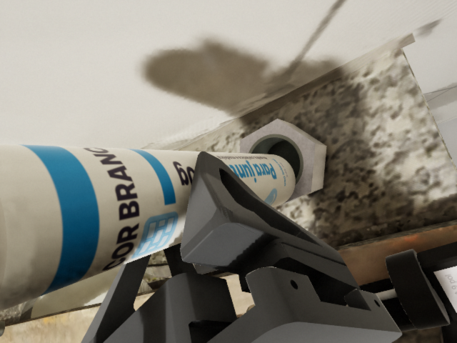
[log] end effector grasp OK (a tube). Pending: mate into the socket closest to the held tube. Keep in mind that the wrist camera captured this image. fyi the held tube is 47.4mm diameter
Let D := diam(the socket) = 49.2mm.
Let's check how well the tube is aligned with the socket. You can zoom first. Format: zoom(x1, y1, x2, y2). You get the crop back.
zoom(120, 70, 340, 290)
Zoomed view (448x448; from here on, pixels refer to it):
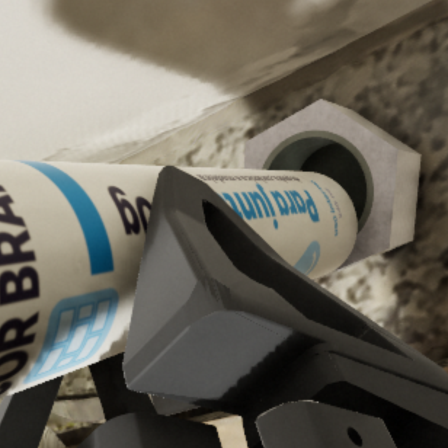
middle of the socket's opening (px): (312, 191)
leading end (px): (305, 224)
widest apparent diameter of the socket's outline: 110 px
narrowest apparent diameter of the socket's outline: 103 px
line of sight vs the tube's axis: 21.9°
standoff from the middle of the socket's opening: 4.1 mm
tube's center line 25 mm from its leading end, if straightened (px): (282, 227)
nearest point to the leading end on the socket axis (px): (309, 191)
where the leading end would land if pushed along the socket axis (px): (308, 224)
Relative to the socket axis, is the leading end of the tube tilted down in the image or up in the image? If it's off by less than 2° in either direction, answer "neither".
neither
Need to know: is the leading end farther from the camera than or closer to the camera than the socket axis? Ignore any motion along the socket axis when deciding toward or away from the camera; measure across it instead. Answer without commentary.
farther
